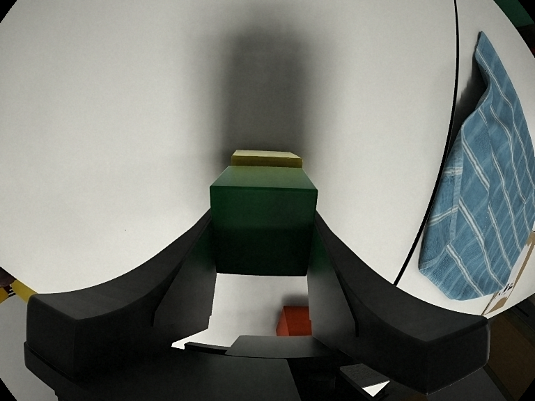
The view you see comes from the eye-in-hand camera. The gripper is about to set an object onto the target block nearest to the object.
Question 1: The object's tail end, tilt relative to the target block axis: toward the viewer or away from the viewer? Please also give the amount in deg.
away, 1.3°
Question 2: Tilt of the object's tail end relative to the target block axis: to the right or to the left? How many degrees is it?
left, 4.9°
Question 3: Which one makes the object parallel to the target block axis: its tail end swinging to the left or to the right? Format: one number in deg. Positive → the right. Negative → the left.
+4.9
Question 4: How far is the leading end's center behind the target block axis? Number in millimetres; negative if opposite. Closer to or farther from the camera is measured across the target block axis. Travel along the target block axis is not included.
+5.4
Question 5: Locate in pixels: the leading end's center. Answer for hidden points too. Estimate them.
(264, 201)
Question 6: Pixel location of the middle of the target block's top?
(265, 191)
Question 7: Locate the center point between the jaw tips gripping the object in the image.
(262, 202)
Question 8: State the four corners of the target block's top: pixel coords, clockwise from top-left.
(230, 155), (303, 158), (297, 224), (230, 223)
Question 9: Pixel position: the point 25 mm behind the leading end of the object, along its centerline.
(263, 216)
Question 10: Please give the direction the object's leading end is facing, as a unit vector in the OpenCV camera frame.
[0.01, -0.34, 0.94]
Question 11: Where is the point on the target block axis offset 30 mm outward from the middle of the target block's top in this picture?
(269, 205)
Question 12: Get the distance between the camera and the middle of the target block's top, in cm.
15.7 cm
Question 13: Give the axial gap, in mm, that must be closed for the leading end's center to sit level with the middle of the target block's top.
Can't tell exactly from this far: about 0 to 15 mm. A closer look would help.
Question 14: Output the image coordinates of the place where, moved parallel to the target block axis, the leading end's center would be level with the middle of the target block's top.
(263, 199)
